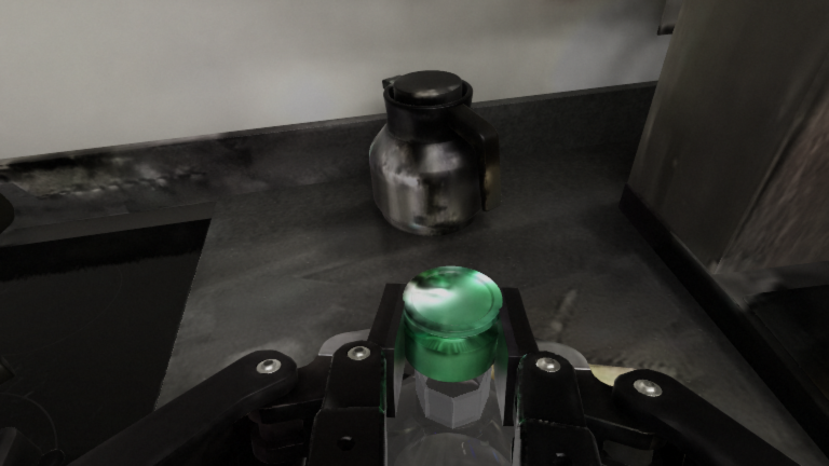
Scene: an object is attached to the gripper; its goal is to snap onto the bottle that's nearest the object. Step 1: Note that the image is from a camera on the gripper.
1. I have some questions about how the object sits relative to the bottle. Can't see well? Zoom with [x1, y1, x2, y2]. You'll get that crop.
[350, 280, 520, 450]
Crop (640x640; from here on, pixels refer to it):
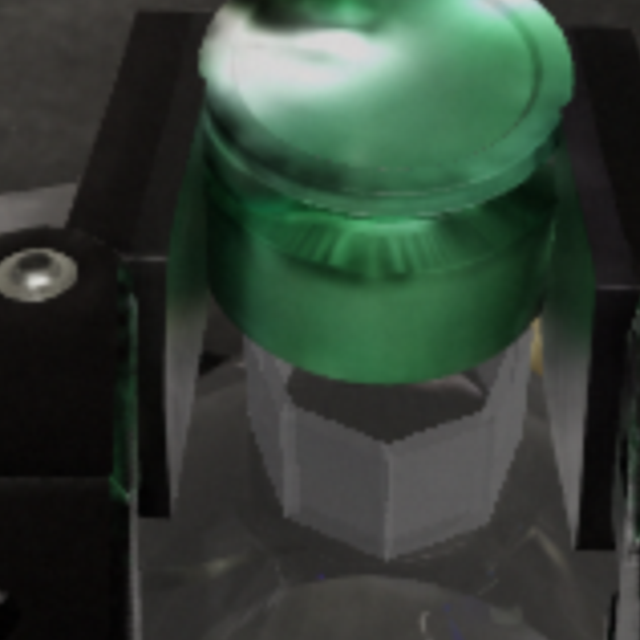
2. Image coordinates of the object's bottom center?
[376, 238]
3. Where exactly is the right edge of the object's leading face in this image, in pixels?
[559, 246]
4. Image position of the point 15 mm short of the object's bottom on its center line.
[380, 104]
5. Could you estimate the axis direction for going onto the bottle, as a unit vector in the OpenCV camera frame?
[0.04, 0.78, 0.63]
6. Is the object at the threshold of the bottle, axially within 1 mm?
no
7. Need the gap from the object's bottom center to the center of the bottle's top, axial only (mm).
9.6 mm
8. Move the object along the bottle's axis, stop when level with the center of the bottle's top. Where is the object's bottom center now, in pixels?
[375, 305]
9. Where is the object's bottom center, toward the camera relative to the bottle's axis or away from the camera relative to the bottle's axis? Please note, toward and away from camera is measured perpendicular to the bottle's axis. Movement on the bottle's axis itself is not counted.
away
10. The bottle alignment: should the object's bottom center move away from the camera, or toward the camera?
toward
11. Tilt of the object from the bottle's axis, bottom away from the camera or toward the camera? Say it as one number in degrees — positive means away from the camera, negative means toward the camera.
-6.2
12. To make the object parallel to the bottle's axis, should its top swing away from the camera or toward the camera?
toward
